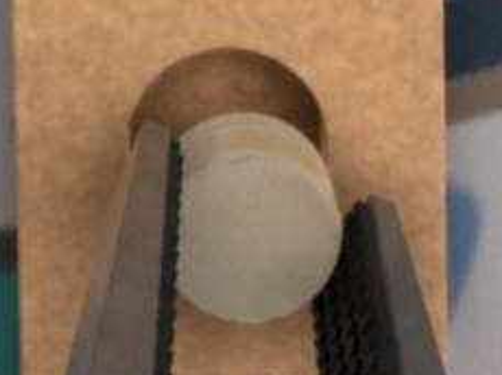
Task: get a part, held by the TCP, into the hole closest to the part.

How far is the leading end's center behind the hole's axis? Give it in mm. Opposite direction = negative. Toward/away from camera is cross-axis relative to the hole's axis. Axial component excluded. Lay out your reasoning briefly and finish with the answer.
Leading end at (241, 195), hole at (227, 147)
Gap along the axis ≈ 3.6 mm
Pushed straight in, it lands at (240, 189)
Its miss has a component of 42.8 px away from the viewer
Scale that way ≈ 5.72 px/mm
Offset = 42.8 / 5.72 = 7.5 mm
Final answer: 7.5
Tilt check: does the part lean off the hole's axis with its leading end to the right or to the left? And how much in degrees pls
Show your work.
Leading end at (241, 195)
10 mm back along its center line: (247, 221)
If it were straight, that would be at (244, 213)
The difference has a component of 1.1 px to the right
At about 6.18 px/mm, that's 1.1 / 6.18 = 0.2 mm
Its tail end leans asin(0.2 / 10) = 1° that way, so its leading end points to the left
Final answer: left, 1°
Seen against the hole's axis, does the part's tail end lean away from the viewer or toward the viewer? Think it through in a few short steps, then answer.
Leading end at (241, 195)
10 mm back along its center line: (247, 221)
If it were straight, that would be at (244, 213)
The difference has a component of 8.1 px away from the viewer
At about 6.1 px/mm, that's 8.1 / 6.1 = 1.3 mm
Its tail end leans asin(1.3 / 10) = 7° that way, so its leading end points toward the viewer
Final answer: away
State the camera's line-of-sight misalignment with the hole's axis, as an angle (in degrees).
15°
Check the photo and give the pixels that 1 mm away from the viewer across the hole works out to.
5.7
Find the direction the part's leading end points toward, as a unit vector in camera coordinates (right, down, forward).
[-0.03, -0.17, 0.99]
